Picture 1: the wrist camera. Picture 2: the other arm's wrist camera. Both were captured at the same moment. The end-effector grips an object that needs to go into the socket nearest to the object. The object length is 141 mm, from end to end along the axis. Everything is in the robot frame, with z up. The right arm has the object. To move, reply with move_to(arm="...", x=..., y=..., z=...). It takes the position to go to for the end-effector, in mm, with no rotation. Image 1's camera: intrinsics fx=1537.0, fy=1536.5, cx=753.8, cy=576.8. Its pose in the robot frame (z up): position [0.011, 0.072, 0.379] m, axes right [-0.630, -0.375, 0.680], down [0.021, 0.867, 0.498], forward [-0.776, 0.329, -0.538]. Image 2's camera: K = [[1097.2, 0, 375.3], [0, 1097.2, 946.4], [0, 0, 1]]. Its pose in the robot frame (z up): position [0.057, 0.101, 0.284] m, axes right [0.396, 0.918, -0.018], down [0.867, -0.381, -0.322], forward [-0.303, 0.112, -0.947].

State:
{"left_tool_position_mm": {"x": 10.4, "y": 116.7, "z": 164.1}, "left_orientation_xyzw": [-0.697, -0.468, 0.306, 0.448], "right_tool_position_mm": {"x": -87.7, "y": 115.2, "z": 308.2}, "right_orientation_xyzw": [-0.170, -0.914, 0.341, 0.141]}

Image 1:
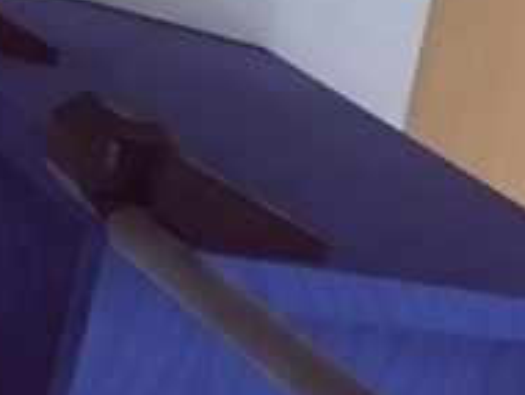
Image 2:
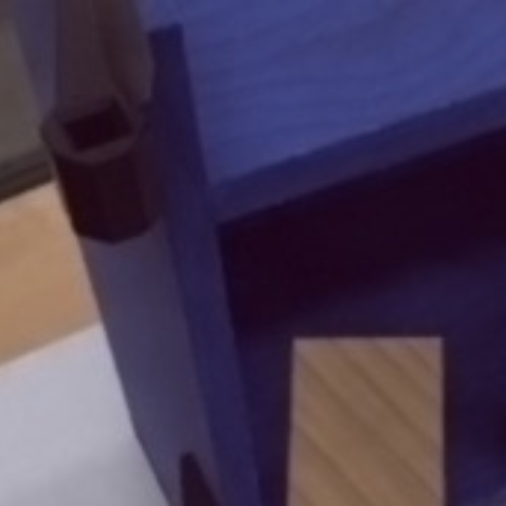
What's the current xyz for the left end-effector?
{"x": 10.4, "y": 116.7, "z": 164.1}

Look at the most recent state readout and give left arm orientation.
[-0.697, -0.468, 0.306, 0.448]
